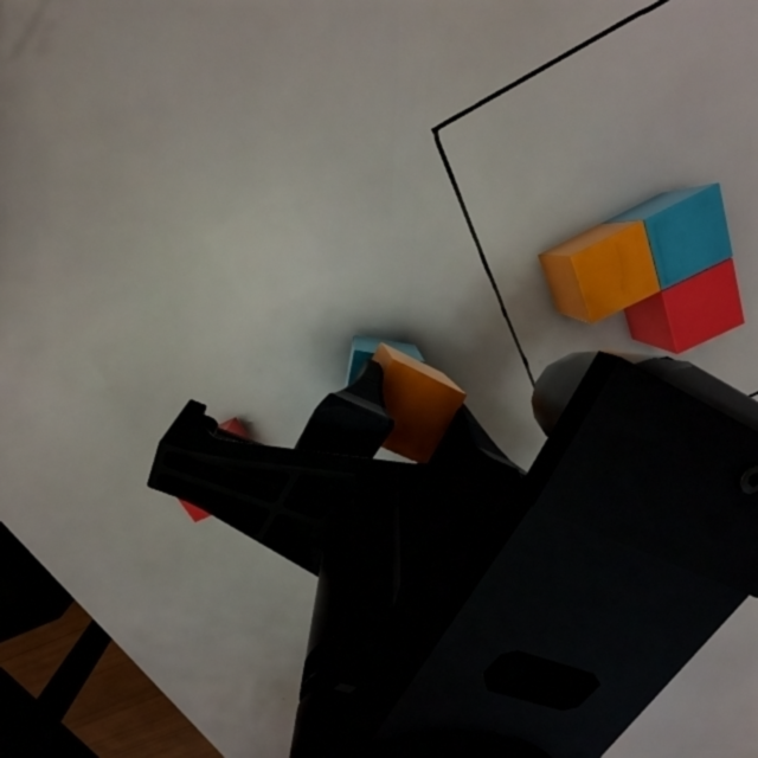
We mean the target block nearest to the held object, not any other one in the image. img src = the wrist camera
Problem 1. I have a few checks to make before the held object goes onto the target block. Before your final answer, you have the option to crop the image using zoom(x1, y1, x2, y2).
zoom(300, 280, 480, 460)
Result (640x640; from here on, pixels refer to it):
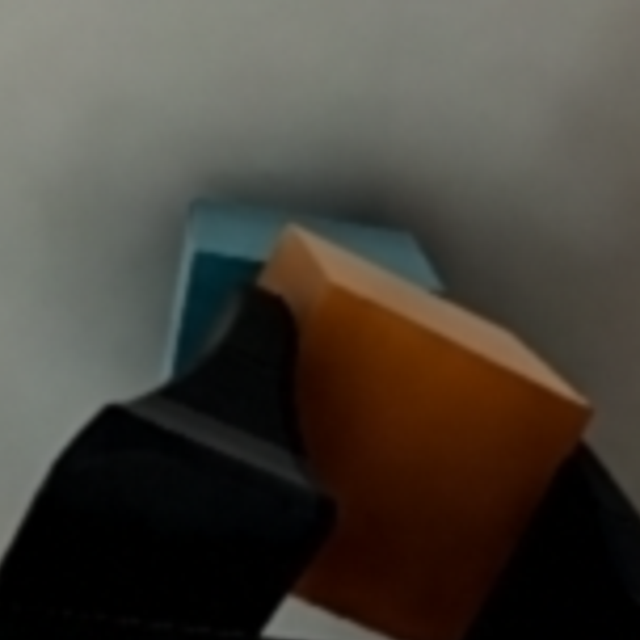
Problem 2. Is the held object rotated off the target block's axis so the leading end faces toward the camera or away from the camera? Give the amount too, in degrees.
away, 2°
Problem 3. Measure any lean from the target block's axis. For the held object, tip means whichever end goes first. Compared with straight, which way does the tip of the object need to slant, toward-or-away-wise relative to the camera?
Toward the camera
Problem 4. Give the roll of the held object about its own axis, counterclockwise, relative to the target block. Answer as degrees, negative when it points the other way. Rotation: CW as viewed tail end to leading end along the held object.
-17
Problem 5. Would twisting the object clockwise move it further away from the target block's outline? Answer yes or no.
Yes
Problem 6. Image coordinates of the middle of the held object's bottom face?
(341, 390)
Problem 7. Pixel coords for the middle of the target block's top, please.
(296, 393)
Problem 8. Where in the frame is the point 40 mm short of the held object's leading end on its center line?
(392, 481)
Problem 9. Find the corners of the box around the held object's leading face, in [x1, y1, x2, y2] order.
[168, 220, 513, 548]
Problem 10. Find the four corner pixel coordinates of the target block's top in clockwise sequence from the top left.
(192, 248), (450, 294), (393, 527), (148, 489)
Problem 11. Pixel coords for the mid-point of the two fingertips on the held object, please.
(381, 390)
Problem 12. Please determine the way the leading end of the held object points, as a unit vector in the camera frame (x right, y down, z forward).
[-0.12, -0.27, 0.96]
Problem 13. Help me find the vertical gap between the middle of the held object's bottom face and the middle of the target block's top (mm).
3.1 mm
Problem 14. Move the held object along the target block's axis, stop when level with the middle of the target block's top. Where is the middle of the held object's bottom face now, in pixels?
(339, 384)
